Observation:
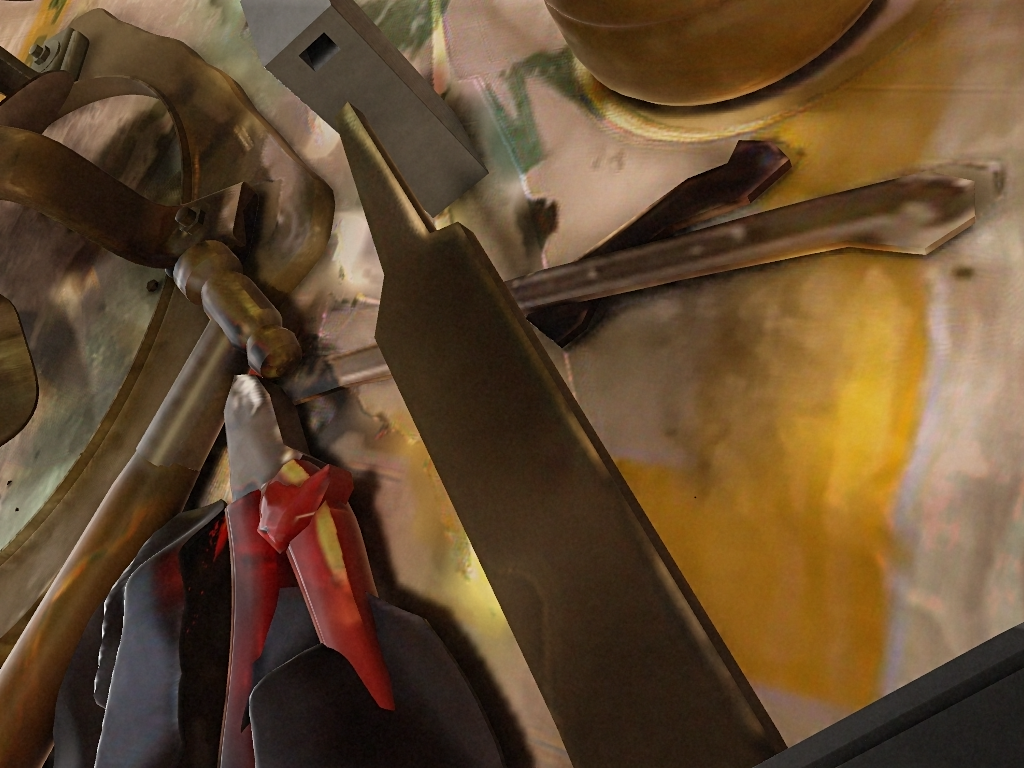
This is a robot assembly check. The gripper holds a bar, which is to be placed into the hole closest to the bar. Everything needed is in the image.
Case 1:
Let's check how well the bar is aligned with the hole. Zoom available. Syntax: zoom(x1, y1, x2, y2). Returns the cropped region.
zoom(220, 0, 490, 270)
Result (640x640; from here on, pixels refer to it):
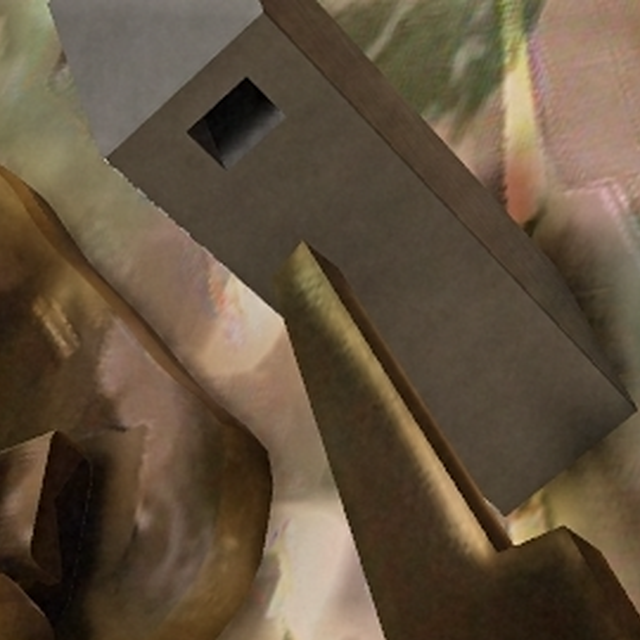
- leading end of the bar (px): (304,272)
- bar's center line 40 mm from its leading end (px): (429,540)
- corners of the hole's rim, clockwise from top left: (185,132), (246,76), (286,116), (226,171)
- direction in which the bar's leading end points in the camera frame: [-0.37, -0.73, 0.57]
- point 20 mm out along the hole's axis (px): (285,238)
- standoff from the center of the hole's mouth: 19 mm
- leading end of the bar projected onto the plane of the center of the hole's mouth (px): (257,165)
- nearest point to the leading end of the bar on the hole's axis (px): (283,231)
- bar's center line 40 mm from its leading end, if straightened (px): (424,547)

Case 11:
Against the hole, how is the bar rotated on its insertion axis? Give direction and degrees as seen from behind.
Anticlockwise 5°

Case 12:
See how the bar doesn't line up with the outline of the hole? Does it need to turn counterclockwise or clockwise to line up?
clockwise

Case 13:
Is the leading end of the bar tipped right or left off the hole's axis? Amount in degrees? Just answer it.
left, 1°

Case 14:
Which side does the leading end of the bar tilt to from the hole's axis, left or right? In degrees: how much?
left, 1°

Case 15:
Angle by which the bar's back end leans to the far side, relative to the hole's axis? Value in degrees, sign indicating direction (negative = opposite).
-1

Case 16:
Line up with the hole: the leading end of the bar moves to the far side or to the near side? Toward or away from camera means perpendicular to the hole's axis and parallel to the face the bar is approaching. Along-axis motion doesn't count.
near side
